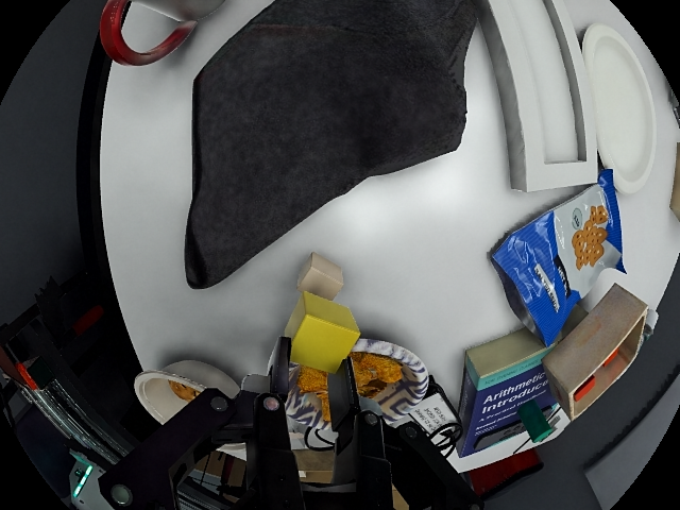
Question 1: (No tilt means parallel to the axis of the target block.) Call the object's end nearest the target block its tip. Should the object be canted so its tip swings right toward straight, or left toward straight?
Right

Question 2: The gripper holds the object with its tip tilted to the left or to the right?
The tip is tilted to the left.

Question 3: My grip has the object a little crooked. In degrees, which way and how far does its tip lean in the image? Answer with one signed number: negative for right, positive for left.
6.3°

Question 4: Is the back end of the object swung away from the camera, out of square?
No

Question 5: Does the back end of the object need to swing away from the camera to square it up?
Yes

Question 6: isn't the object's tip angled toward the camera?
no

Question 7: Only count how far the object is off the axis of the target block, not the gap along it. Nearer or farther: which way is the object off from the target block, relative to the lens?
Farther

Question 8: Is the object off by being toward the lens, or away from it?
Away from the lens, 2.2 mm.

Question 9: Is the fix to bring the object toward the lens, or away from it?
Toward the lens, 2.2 mm.

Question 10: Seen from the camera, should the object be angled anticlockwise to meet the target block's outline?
No

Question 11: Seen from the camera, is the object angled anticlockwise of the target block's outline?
Yes

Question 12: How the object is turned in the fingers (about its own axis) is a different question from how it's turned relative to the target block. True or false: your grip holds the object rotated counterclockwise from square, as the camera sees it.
False

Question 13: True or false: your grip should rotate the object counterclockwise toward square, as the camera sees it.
True
